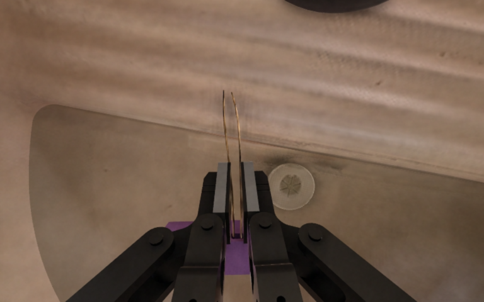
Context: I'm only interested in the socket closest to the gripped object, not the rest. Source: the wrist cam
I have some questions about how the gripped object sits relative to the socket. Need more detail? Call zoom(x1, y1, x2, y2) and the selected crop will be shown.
zoom(190, 170, 290, 270)
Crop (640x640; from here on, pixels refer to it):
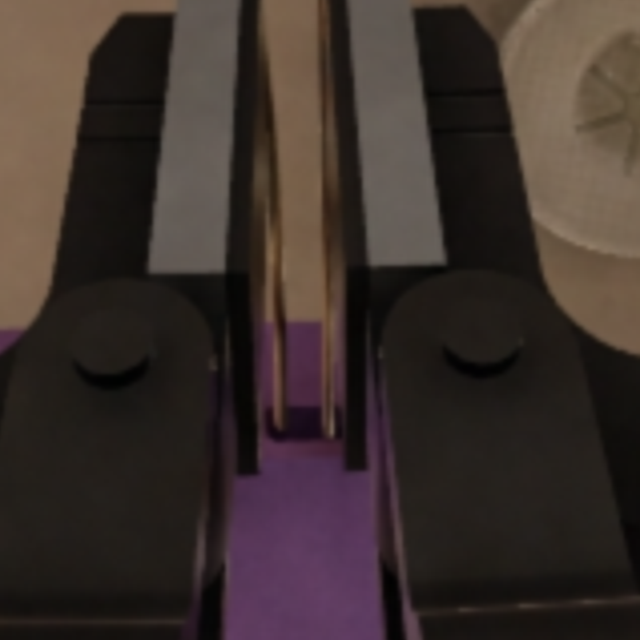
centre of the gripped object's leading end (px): (304, 428)
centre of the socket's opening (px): (306, 423)
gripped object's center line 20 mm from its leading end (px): (293, 219)
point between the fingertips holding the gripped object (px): (294, 84)
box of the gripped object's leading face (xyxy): [275, 415, 335, 440]
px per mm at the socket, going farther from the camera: 5.3
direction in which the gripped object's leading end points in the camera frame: [0.05, 0.99, 0.13]
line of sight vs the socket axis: 62°
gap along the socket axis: 1 mm
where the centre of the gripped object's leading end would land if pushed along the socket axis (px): (305, 437)

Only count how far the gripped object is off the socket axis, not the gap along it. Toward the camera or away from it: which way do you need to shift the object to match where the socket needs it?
Away

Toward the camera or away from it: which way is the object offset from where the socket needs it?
Toward

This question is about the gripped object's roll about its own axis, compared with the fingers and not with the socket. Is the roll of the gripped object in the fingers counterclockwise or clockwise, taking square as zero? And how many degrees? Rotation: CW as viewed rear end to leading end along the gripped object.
Can't tell exactly from this view: probably between 28° clockwise and 1° counterclockwise. A closer look or another angle would help.

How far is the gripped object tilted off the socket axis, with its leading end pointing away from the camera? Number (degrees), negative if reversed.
-1

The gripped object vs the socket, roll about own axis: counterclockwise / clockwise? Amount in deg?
Hard to tell from this view: somewhere between 11° clockwise and 18° counterclockwise. I'd look again from closer, or from another side.
